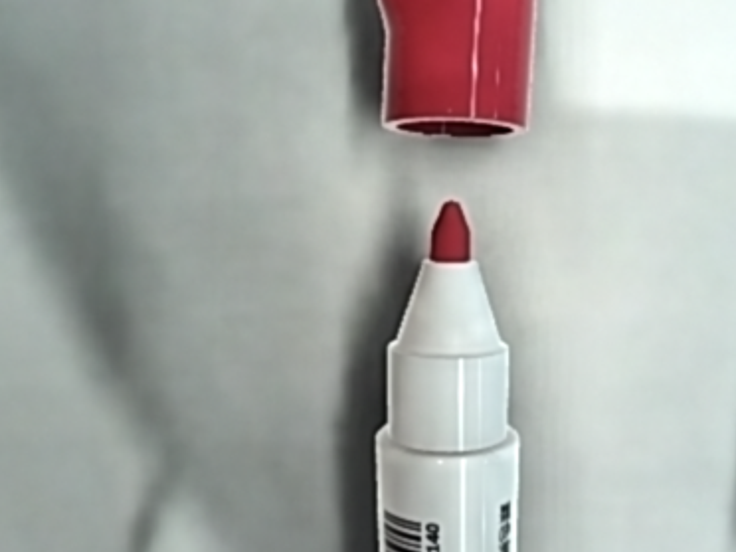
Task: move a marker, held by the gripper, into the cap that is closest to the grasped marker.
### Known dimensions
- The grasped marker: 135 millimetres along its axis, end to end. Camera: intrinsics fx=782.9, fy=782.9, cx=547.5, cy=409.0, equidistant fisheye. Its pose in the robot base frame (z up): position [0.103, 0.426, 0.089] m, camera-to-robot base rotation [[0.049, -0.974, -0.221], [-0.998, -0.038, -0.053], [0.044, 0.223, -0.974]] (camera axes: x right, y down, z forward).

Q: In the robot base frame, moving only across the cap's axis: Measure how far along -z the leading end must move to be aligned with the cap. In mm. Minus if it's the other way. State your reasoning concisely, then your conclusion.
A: Move right ≈ 0.0 mm, along [0.00, -1.00, -0.08]
Move farther from the camera ≈ 4.7 mm, along [0.00, 0.08, -1.00]
z: 0.0 × -0.08 + 4.7 × -1.0 = -4.7 mm
Final answer: 4.7
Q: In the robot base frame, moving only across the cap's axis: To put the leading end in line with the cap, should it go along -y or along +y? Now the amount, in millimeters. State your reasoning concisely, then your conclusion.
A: Move right ≈ 0.0 mm, along [0.00, -1.00, -0.08]
Move farther from the camera ≈ 4.7 mm, along [0.00, 0.08, -1.00]
y: 0.0 × -1.0 + 4.7 × 0.08 = 0.4 mm
Final answer: 0.4 mm +y
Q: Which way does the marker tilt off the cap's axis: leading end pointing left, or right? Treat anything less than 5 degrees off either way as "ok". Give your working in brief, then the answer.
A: Leading end at (451,200)
30 mm back along its center line: (447,491)
If it were straight, that would be at (443,496)
The difference has a component of 3.4 px right
At about 9.57 px/mm, that's 3.4 / 9.57 = 0.4 mm
Its back end leans asin(0.4 / 30) = 1° that way, so its leading end points left
Final answer: ok
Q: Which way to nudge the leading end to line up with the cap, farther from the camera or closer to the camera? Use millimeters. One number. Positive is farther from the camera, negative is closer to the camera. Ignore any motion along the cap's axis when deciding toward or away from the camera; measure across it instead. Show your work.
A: Leading end at (451,200), cap at (455,128)
Gap along the axis ≈ 7.7 mm
Pushed straight in, it lands at (455,122)
Its miss has a component of 6.2 px closer to the camera
Scale that way ≈ 1.32 px/mm
Offset = 6.2 / 1.32 = 4.7 mm
Final answer: 4.7
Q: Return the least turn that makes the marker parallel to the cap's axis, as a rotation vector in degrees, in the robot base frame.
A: [0, 3, 0]
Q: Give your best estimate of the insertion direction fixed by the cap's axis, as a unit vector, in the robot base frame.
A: [1.00, 0.00, 0.00]
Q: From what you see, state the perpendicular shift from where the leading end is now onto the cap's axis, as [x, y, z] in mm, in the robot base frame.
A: [0.0, 0.4, -4.7]
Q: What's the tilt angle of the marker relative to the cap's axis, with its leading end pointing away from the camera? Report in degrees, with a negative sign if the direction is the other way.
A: -3
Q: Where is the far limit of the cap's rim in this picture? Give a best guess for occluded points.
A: (454,135)
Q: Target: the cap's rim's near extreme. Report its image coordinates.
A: (455,120)
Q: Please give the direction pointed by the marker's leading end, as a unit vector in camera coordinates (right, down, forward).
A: [0.04, -0.96, -0.27]
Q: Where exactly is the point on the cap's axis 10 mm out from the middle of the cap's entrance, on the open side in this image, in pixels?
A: (450,224)
